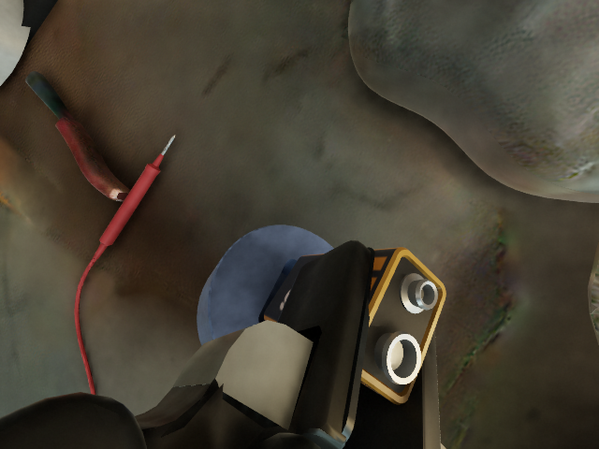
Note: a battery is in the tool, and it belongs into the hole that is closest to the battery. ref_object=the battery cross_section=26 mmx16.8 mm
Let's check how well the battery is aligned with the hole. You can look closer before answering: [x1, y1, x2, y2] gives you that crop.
[210, 140, 500, 430]
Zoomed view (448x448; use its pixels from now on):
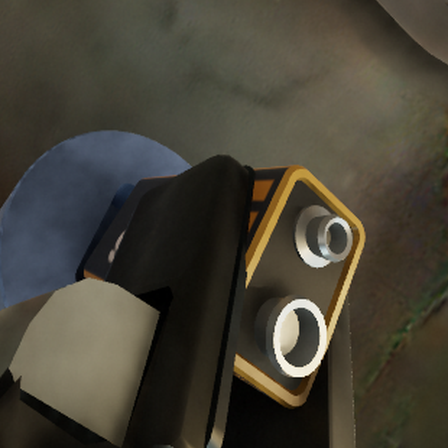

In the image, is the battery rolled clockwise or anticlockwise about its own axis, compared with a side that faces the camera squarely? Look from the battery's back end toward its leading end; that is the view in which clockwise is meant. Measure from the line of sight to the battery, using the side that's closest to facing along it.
Clockwise

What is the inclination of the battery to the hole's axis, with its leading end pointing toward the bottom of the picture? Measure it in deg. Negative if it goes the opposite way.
-15

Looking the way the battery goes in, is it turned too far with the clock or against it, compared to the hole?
With it

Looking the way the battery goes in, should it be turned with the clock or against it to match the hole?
Against it

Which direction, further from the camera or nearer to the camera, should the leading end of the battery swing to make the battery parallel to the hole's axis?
Nearer

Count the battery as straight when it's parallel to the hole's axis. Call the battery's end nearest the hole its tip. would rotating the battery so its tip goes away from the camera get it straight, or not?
no
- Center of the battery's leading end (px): (140, 242)
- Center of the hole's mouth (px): (132, 246)
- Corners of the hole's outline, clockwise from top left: (123, 178), (182, 217), (142, 325), (70, 283)
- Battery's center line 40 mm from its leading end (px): (271, 273)
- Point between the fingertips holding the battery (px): (236, 223)
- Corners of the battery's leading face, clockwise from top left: (142, 172), (193, 214), (137, 316), (76, 274)
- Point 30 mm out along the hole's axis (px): (206, 216)
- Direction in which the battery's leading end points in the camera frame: [-0.44, 0.14, 0.89]
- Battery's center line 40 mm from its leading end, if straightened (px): (264, 191)
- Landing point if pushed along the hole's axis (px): (130, 246)
